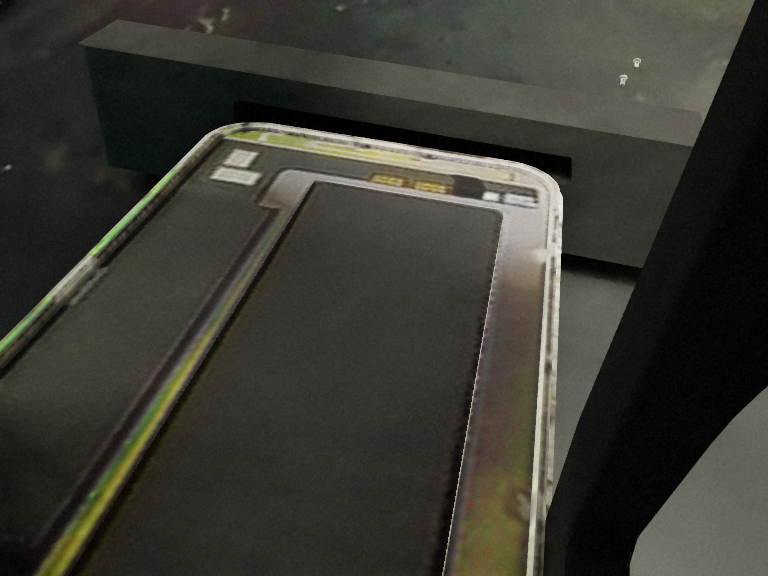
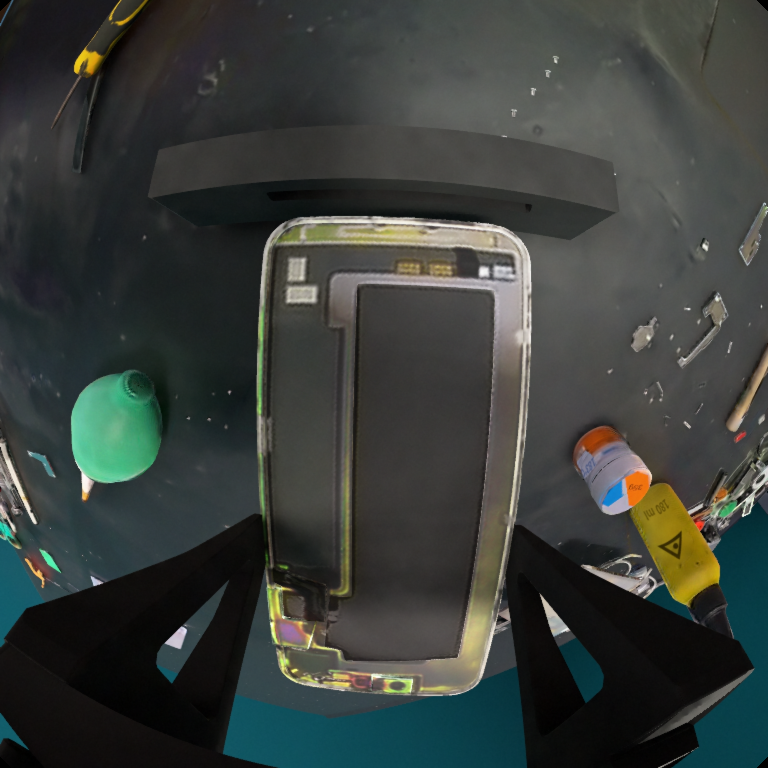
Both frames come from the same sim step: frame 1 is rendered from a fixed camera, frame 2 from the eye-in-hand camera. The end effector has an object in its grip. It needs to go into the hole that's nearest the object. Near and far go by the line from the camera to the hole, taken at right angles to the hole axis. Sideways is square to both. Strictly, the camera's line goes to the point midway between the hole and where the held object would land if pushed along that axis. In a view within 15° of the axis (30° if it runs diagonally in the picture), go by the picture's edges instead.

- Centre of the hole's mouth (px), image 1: (397, 141)
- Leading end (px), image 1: (391, 145)
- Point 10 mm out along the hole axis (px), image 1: (387, 162)
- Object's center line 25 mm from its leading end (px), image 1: (361, 201)
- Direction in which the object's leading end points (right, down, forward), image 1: [0.24, -0.59, 0.77]
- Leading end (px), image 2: (400, 215)
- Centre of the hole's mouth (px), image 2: (400, 195)
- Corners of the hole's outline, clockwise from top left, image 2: (265, 192), (536, 205), (528, 213), (272, 201)
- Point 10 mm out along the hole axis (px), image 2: (399, 226)
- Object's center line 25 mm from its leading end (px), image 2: (396, 301)
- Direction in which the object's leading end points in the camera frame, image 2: [0.05, -1.00, -0.06]
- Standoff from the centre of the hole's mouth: 8 mm
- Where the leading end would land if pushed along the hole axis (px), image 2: (401, 191)
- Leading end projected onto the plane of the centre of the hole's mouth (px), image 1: (398, 130)

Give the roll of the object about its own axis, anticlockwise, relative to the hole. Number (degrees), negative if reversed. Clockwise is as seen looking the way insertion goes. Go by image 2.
+1

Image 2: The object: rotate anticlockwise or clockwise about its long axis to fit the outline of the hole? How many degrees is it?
Clockwise, 1°

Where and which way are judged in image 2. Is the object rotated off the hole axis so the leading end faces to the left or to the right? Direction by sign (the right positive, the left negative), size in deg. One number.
0

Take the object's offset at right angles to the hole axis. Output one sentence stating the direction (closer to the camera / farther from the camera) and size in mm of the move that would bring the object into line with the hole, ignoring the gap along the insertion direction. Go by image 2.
Move it 3 mm farther from the camera.

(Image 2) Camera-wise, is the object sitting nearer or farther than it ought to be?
nearer

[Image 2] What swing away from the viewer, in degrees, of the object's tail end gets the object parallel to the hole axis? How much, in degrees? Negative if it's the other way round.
+2
